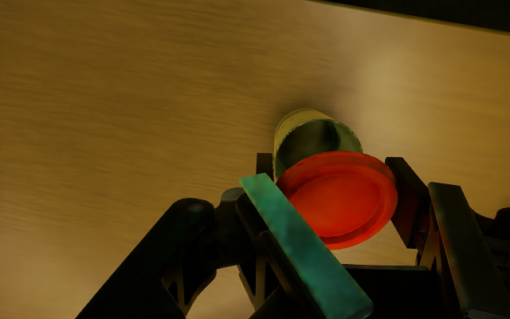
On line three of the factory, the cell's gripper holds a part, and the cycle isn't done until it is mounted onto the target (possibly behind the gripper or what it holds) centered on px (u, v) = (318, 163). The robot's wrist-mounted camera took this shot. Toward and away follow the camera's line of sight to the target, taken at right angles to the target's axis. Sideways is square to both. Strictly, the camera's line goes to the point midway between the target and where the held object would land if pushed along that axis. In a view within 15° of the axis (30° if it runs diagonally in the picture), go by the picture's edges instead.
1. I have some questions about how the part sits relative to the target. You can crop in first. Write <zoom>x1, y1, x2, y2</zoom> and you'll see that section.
<zoom>230, 69, 480, 319</zoom>
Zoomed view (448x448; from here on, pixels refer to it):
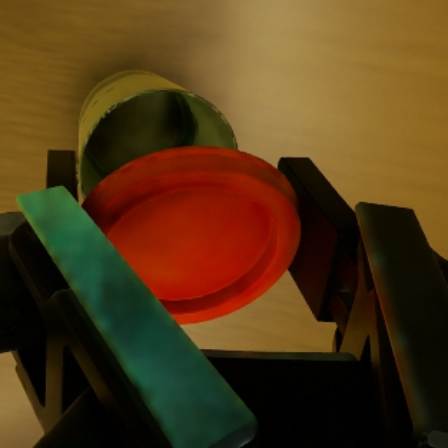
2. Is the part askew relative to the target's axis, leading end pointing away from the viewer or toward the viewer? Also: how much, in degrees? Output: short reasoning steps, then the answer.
Leading end at (182, 232)
10 mm back along its center line: (190, 264)
If it were straight, that would be at (189, 250)
The difference has a component of 14.9 px away from the viewer
At about 4.17 px/mm, that's 14.9 / 4.17 = 3.6 mm
Its rear end leans asin(3.6 / 10) = 21° that way, so its leading end points toward the viewer
Answer: 21° toward
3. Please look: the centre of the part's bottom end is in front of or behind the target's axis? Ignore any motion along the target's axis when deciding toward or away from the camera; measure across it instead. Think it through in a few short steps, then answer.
Leading end at (182, 232), target at (157, 168)
Gap along the axis ≈ 34.4 mm
Pushed straight on, it lands at (164, 185)
Its miss has a component of 18.3 px away from the viewer
Scale that way ≈ 3.38 px/mm
Offset = 18.3 / 3.38 = 5.4 mm
Answer: behind
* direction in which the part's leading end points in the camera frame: [-0.01, -0.61, 0.79]
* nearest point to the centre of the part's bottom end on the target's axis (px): (174, 212)
